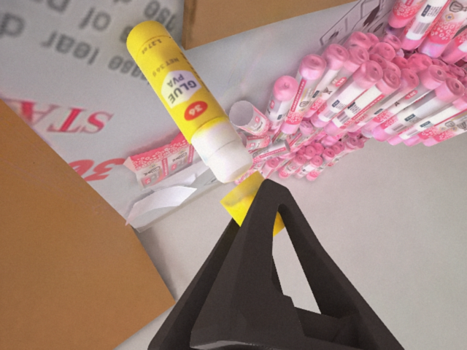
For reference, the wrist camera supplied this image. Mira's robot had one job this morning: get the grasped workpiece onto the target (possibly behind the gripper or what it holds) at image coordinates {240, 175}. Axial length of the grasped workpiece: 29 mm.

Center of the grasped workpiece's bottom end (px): (238, 186)
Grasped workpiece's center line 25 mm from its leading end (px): (270, 223)
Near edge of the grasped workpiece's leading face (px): (238, 185)
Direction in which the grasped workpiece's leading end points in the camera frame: [-0.64, -0.76, 0.10]
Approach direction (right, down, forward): [-0.55, -0.81, 0.19]
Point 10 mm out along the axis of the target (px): (251, 191)
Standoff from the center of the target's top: 3 mm
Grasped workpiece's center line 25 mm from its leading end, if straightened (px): (266, 226)
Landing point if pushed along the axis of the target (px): (235, 181)
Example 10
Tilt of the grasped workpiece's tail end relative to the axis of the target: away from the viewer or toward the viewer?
Away
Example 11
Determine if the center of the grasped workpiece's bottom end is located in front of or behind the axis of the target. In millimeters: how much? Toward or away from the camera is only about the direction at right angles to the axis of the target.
Hard to tell from this view: probably between 3 mm behind and 16 mm behind. A closer look or another angle would help.
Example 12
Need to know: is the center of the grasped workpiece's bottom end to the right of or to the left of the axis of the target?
Left
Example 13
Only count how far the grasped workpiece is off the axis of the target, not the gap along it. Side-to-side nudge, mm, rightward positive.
4 mm
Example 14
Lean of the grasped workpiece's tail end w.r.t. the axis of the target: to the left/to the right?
Right
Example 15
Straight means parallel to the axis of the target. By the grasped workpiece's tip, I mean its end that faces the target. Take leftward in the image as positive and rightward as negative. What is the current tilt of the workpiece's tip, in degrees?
5.5°
